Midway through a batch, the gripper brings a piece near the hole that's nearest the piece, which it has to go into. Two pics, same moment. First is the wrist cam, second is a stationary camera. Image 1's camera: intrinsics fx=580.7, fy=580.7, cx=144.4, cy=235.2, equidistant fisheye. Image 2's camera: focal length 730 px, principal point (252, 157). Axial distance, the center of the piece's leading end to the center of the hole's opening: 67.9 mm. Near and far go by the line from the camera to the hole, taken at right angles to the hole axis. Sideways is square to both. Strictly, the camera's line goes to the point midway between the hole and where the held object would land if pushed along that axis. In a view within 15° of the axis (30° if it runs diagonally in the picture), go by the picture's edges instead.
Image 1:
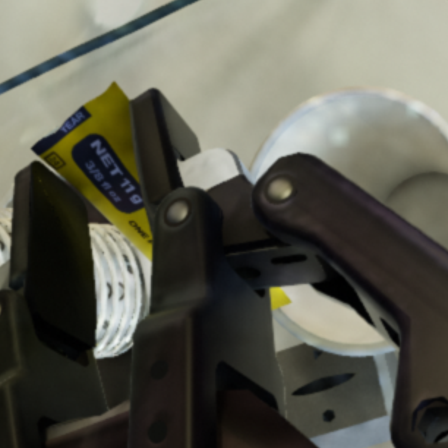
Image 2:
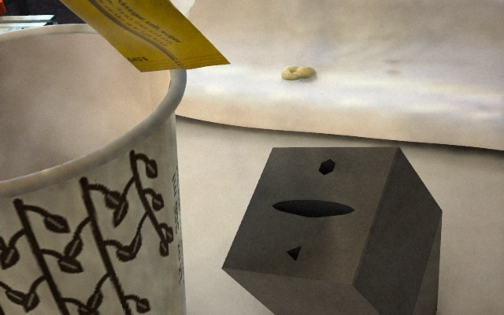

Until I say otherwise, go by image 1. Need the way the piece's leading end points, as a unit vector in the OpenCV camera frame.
[0.56, 0.58, 0.60]

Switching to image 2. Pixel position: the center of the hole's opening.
(311, 208)

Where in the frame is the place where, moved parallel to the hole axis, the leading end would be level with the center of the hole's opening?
(315, 216)

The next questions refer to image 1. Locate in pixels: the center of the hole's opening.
(322, 384)

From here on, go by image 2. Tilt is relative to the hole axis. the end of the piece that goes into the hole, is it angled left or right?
right

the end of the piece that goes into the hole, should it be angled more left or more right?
left

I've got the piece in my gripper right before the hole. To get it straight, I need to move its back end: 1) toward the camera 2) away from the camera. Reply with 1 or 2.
2

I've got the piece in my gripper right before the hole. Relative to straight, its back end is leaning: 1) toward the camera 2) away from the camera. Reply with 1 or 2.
1

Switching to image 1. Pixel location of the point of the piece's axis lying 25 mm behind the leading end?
(219, 278)

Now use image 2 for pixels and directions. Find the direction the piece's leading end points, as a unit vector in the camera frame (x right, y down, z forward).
[0.54, 0.50, 0.68]

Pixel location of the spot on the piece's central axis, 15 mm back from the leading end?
(143, 30)

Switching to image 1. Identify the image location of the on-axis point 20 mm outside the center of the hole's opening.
(307, 368)

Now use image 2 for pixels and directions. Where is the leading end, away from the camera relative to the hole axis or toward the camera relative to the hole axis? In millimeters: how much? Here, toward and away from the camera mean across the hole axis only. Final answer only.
4 mm toward

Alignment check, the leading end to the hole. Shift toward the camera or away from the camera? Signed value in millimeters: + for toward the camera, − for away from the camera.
-4

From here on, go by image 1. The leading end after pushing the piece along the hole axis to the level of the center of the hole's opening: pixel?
(316, 380)

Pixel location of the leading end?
(253, 316)

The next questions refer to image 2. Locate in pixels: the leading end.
(183, 69)

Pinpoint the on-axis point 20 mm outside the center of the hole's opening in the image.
(278, 171)
